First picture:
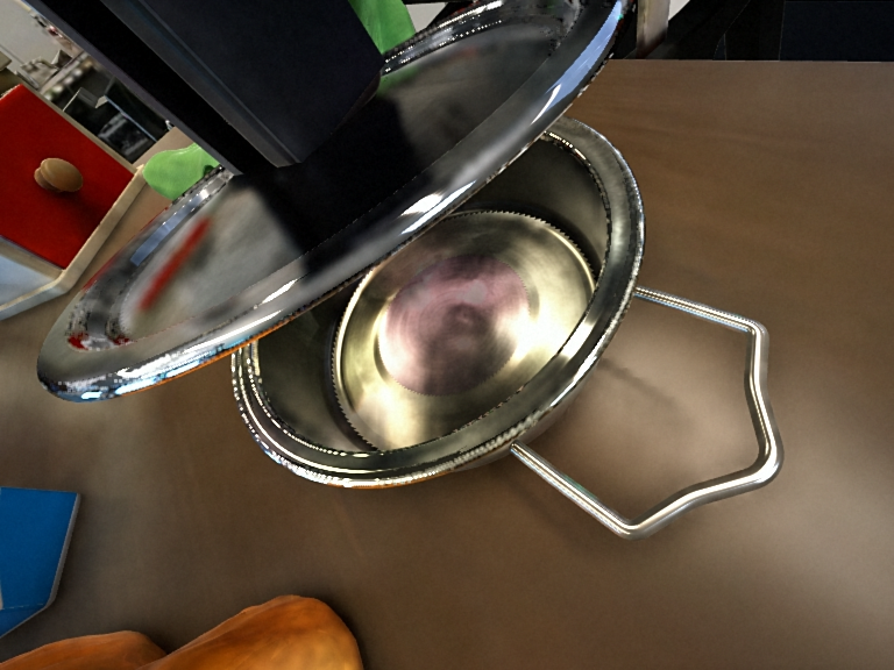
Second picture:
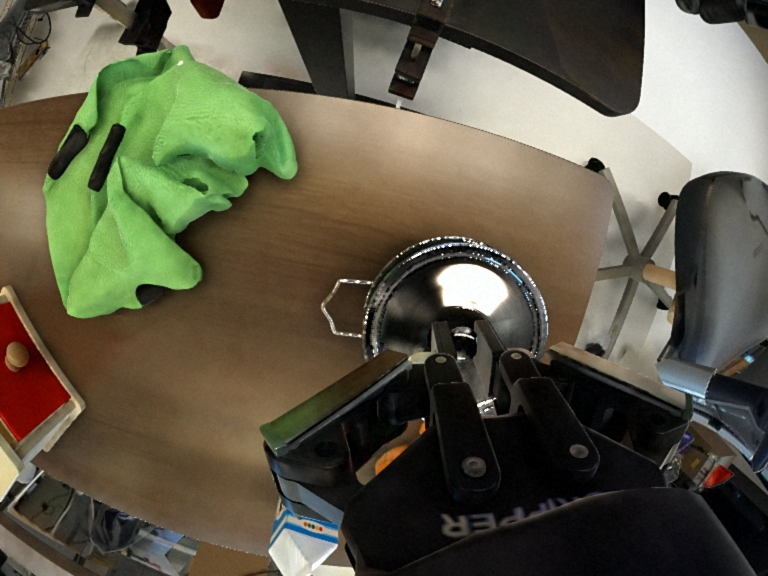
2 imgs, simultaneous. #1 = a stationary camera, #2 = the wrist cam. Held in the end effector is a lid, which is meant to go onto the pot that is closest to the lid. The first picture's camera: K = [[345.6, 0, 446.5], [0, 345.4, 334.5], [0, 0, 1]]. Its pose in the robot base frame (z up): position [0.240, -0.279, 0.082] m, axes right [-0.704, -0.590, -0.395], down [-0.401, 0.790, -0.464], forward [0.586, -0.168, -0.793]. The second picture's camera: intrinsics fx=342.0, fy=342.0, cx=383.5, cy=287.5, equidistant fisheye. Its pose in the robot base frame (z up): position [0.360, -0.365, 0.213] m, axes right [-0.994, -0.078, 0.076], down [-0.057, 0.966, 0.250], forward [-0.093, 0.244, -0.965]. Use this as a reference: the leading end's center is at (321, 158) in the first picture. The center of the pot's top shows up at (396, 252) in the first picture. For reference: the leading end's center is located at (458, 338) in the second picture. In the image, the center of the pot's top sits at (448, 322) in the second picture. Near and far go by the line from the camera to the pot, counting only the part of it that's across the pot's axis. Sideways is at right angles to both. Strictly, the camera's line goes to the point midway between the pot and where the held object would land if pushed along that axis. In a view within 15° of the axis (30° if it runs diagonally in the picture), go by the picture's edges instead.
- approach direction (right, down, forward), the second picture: [-0.08, -0.25, 0.97]
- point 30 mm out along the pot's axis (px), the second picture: (463, 343)
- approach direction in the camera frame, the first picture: [0.40, 0.46, 0.79]
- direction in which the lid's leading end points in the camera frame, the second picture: [0.05, -0.13, 0.99]
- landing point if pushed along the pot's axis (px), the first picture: (393, 250)

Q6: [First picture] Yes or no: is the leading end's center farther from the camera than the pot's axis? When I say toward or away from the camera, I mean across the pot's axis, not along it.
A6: yes

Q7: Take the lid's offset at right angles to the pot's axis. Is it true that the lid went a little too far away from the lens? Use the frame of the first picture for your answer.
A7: Yes
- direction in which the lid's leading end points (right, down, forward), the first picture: [0.42, 0.60, 0.68]
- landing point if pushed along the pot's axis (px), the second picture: (446, 321)
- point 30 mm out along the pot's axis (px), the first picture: (302, 132)
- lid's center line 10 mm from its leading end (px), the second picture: (461, 343)

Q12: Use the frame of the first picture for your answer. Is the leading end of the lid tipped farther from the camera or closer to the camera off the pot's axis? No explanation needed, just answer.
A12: closer

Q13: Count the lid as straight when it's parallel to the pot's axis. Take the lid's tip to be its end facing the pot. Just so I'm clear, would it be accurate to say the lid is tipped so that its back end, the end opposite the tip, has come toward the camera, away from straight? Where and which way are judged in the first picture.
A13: No

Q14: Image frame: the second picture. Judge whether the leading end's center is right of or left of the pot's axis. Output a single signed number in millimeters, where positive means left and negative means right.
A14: 1.4
